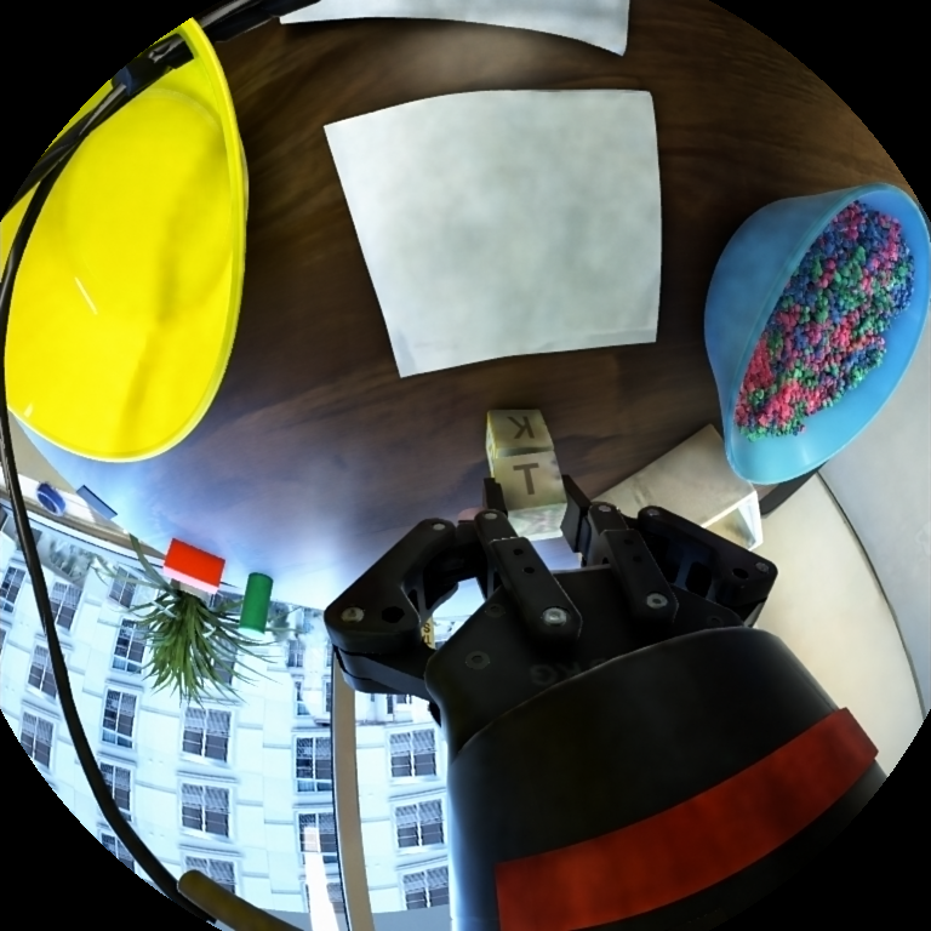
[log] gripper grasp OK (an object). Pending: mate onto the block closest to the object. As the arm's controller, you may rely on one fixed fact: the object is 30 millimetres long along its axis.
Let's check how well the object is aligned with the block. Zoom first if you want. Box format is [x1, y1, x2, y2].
[450, 390, 590, 530]
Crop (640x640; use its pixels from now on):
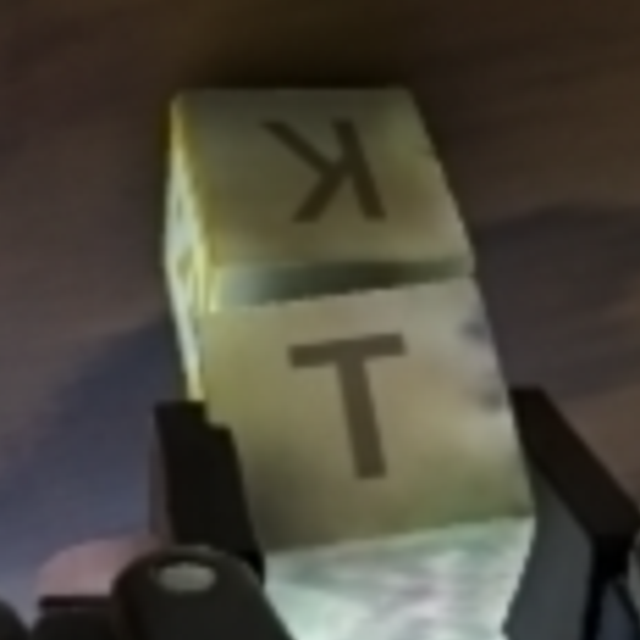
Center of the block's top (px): (332, 352)
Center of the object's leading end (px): (338, 383)
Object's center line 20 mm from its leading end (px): (365, 534)
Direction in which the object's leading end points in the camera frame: [-0.04, -0.75, 0.66]
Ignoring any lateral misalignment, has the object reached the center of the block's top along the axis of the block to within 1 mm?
No
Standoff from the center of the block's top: 5.8 mm
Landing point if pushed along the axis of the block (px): (328, 344)
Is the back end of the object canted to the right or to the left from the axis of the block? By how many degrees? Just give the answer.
3 deg left
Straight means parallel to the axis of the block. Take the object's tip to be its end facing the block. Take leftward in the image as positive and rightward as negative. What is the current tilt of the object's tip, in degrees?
-3°
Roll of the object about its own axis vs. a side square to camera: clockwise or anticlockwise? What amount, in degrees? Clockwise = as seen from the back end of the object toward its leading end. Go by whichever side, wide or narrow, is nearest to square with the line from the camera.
6 deg clockwise
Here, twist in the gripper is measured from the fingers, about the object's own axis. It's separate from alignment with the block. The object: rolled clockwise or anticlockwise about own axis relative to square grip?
Anticlockwise
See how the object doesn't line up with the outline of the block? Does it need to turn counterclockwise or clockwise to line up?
clockwise
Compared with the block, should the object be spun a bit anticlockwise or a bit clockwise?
clockwise
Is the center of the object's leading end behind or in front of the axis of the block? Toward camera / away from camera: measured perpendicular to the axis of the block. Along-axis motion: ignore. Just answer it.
In front
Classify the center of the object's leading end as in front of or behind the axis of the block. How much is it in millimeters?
1.6 mm in front
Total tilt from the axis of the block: 3 deg
